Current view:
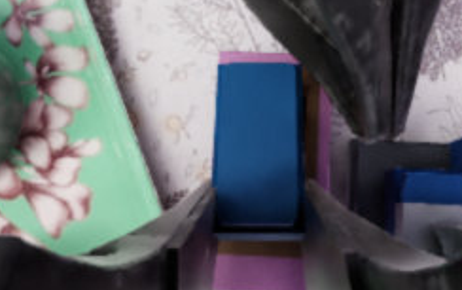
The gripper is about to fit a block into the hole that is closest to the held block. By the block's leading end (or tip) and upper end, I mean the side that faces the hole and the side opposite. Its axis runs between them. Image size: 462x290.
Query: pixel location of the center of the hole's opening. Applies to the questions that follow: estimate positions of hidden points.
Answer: (268, 158)
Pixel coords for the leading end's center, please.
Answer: (260, 160)
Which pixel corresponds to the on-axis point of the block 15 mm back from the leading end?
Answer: (258, 147)
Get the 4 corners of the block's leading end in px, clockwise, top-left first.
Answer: (223, 89), (298, 89), (301, 241), (216, 240)
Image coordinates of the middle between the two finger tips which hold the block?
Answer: (259, 172)
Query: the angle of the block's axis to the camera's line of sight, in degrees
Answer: 18.8°
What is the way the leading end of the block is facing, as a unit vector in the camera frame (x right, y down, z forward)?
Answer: [0.02, 0.29, 0.96]
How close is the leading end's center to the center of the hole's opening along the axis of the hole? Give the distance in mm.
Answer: Can't tell exactly when looking along the axis: about 4 to 21 mm. A look from the side would settle it.
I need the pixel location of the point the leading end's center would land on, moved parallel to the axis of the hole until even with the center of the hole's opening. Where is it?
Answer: (260, 163)
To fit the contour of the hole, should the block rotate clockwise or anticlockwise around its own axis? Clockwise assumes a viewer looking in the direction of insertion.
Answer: Clockwise
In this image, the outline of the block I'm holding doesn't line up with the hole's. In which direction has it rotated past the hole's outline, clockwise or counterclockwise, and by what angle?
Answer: Counterclockwise, 2.3°.
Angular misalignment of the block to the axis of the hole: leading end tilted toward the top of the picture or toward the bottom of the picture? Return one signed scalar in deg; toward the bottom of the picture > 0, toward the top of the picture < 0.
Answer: 10.3
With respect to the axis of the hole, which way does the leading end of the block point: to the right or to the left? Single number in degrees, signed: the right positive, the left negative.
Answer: 0.8
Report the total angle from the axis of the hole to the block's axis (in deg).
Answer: 10.3°
